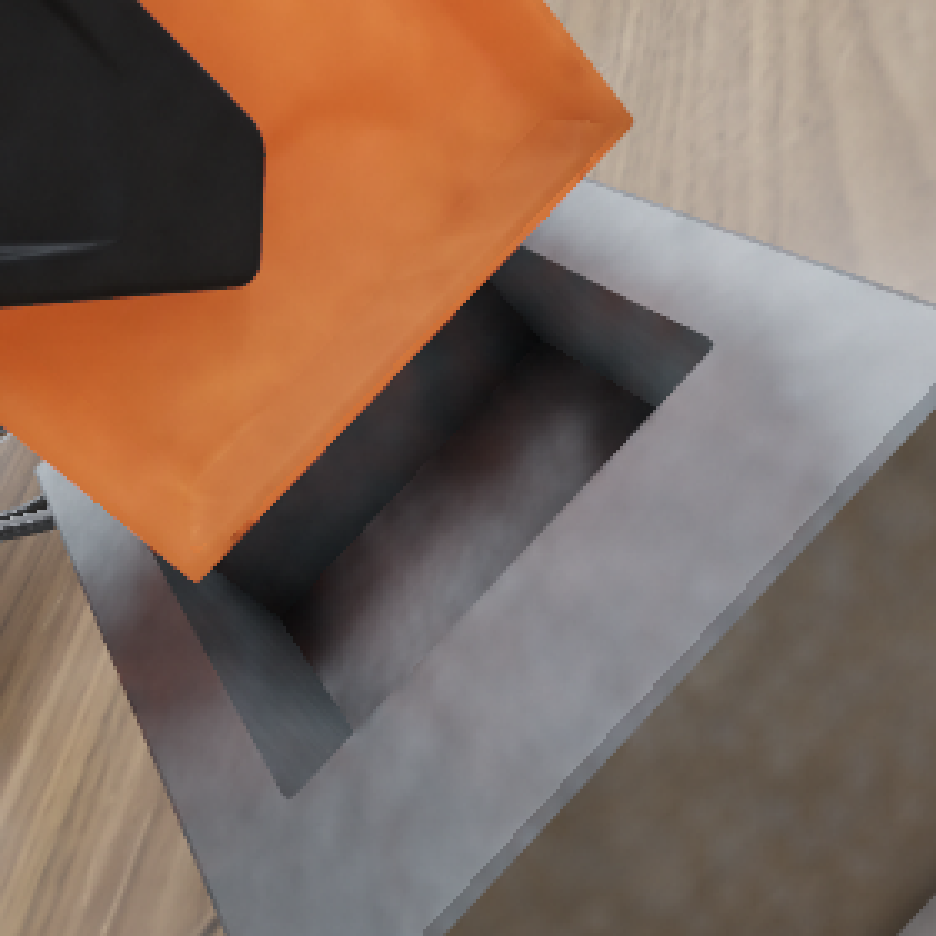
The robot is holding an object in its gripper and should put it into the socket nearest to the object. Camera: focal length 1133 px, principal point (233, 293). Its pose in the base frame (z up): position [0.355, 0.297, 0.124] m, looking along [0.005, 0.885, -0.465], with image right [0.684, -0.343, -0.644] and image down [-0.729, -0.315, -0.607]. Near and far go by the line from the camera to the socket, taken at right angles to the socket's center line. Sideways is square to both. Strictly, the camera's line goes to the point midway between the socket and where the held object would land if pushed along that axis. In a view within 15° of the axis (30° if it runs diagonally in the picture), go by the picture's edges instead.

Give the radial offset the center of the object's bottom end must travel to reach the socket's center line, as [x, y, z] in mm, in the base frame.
[-8.4, -4.3, 0.0]
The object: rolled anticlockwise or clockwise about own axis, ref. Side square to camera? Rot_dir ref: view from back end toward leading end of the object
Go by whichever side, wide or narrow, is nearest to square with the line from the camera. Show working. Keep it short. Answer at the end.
Across its leading end, its midline runs from (133, 464) to (485, 96)
Square to the camera, that would run from (130, 456) to (494, 98)
So it's rolled about 5° anticlockwise
So: anticlockwise
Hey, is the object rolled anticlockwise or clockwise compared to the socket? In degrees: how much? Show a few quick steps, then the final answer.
Across its leading end, its midline runs from (133, 464) to (485, 96)
Matched to the socket, that would run from (133, 463) to (486, 96)
So it's rolled about 0°
So: 0 degrees
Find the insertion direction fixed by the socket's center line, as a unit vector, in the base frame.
[0.00, 0.00, -1.00]
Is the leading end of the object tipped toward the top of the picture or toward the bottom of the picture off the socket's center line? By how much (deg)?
1 degree down
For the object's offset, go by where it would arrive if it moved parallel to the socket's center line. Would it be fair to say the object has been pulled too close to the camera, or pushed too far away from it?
pushed
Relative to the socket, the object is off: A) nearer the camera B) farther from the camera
B
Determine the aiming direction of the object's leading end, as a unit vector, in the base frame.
[-0.01, -0.11, -0.99]
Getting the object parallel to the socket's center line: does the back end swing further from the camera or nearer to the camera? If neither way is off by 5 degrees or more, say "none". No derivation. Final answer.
nearer
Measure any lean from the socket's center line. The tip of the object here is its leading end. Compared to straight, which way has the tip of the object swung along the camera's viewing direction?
Toward the camera
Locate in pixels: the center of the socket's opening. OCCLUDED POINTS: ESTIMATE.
(362, 437)
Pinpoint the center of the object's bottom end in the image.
(310, 279)
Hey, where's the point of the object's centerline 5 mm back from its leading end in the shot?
(279, 248)
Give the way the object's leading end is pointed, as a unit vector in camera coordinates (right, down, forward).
[0.67, 0.65, 0.37]
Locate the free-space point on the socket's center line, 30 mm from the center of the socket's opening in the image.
(179, 267)
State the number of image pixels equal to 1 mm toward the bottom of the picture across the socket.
9.2
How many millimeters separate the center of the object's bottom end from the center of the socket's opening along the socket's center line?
15.9 mm
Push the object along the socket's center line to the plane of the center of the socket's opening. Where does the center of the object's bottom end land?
(397, 366)
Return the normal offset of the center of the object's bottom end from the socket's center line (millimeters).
9.5
